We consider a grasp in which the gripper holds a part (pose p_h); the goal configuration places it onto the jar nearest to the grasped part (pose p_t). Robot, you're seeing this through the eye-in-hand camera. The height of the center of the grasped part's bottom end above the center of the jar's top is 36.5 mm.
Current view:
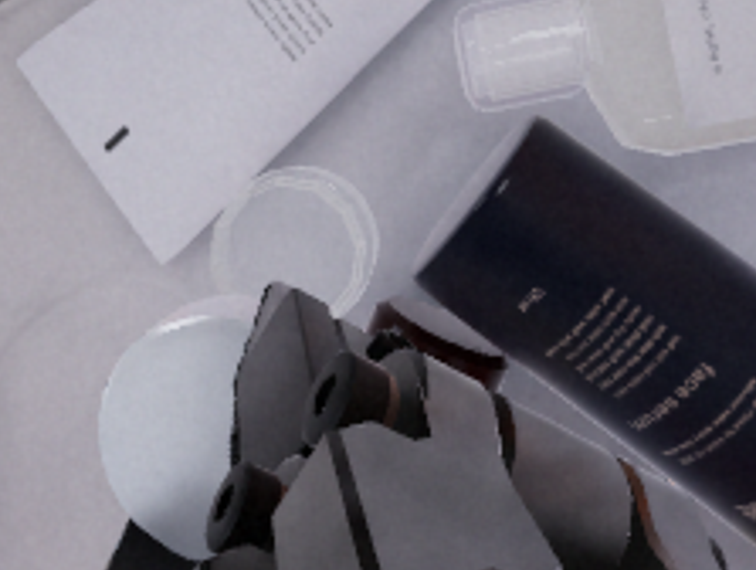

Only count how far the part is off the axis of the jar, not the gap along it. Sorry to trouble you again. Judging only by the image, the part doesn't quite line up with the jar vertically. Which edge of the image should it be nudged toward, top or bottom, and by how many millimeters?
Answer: Top, 18.0 mm

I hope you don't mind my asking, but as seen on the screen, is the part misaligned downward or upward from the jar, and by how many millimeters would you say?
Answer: Downward, 18.0 mm

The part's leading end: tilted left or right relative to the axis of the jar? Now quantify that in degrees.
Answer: right, 2°

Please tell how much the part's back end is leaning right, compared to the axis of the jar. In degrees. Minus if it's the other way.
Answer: -2
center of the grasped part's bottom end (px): (239,408)
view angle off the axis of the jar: 14°
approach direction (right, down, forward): [0.15, 0.00, 0.99]
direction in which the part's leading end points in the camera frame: [0.18, -0.04, 0.98]
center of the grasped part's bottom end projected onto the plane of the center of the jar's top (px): (282,345)
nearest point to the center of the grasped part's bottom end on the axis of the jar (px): (241,292)
